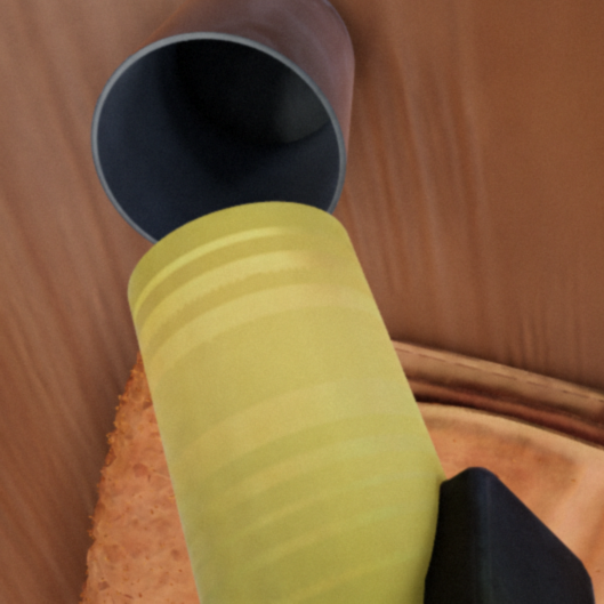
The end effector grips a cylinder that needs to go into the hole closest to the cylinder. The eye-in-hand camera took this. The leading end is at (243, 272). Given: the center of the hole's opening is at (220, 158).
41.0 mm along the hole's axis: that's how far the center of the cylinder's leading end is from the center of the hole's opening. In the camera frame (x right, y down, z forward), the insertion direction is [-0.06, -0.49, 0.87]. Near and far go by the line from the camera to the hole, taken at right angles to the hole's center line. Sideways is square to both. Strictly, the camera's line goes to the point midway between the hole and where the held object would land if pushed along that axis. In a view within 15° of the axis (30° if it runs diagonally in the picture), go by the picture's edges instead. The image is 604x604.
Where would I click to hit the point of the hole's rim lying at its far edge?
(185, 254)

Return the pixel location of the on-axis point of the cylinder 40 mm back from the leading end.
(336, 561)

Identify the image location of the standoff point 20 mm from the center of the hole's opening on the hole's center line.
(198, 207)

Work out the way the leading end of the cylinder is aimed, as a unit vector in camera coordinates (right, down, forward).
[-0.37, -0.80, 0.47]

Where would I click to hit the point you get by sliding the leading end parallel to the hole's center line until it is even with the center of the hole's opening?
(277, 157)

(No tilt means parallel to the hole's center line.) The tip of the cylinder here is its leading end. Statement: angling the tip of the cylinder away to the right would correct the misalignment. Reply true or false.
true

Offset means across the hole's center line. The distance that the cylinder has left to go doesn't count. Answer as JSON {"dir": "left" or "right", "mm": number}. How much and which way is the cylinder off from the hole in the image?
{"dir": "right", "mm": 9.0}

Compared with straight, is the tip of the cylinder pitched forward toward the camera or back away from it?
The tip is pitched forward toward the camera.

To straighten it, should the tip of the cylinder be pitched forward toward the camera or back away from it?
The tip should be pitched back away from the camera.

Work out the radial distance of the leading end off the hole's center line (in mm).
9.9 mm

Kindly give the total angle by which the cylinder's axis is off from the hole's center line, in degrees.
34°
